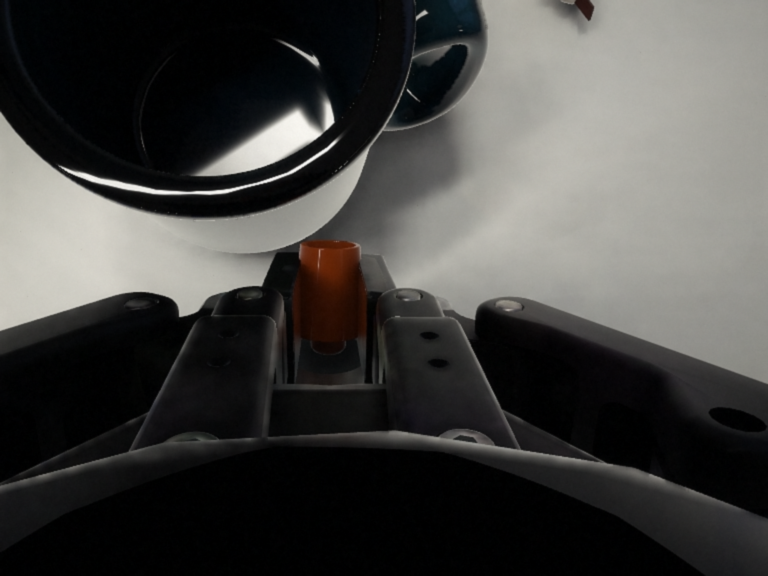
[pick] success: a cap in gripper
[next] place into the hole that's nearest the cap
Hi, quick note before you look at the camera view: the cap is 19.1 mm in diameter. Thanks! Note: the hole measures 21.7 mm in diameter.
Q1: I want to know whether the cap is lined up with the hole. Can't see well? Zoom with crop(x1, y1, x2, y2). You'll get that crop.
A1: crop(210, 160, 420, 370)
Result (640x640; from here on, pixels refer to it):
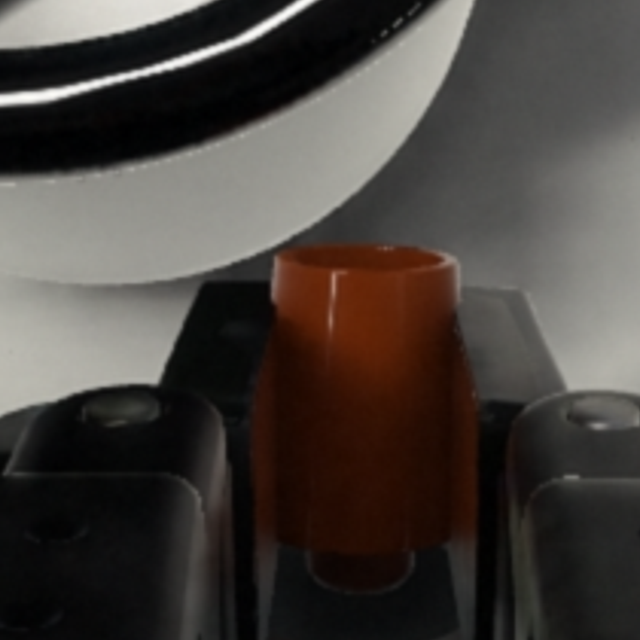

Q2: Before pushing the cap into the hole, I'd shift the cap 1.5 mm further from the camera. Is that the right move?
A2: No. Swing the cap's tail end 10.0° nearer to the camera, pivoting on its leading end. Then make that move, and guide it straight in.

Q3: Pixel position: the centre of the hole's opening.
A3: [359, 587]

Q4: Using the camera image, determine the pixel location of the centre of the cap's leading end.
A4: [360, 580]

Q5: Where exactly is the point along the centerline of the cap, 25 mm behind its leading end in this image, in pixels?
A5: [366, 298]

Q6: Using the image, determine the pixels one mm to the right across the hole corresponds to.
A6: 11.4

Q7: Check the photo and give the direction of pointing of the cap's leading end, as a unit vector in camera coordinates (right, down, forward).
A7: [-0.04, 0.97, 0.22]

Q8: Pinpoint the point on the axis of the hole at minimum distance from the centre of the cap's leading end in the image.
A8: [360, 571]

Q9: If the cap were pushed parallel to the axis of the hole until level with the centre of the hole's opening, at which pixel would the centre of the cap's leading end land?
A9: [359, 596]
